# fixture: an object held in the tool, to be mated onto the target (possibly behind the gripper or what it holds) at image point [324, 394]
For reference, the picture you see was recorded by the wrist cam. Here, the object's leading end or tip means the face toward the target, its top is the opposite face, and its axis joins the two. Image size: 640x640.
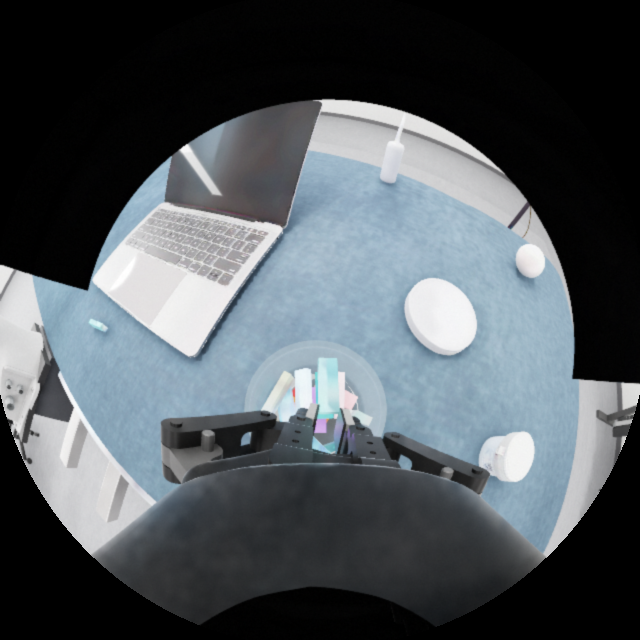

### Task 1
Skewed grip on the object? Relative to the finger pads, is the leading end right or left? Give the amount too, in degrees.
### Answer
left, 2.4 degrees
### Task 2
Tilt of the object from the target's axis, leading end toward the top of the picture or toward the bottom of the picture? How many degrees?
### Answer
Hard to tell from this view: probably between 10.0 degrees up and 18.0 degrees down. I'd look again from closer, or from another side.
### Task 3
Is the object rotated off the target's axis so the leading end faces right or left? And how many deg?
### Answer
Can't tell exactly from this view: somewhere between 21.0 degrees left and 7.0 degrees right. I'd look again from closer, or from another side.
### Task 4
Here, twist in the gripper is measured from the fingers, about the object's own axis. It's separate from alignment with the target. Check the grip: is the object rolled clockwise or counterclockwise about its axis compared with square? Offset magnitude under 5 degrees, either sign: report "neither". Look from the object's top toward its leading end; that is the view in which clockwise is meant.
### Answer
counterclockwise
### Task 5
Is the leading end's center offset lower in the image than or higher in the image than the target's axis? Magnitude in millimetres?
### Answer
higher, 2 mm
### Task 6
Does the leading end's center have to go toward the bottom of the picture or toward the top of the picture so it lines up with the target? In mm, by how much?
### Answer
down, 2 mm
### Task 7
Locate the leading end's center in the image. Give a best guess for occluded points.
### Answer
(327, 386)
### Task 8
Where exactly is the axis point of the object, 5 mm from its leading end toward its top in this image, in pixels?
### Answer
(328, 385)
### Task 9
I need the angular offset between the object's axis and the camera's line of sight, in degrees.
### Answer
18.0 degrees
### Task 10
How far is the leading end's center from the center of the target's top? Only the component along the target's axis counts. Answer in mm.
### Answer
Unclear from nearly end-on: about 20 to 41 mm. A look from the side would settle it.
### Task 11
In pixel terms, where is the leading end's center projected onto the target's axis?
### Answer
(326, 389)
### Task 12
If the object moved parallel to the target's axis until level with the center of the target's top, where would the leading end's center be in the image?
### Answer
(325, 392)
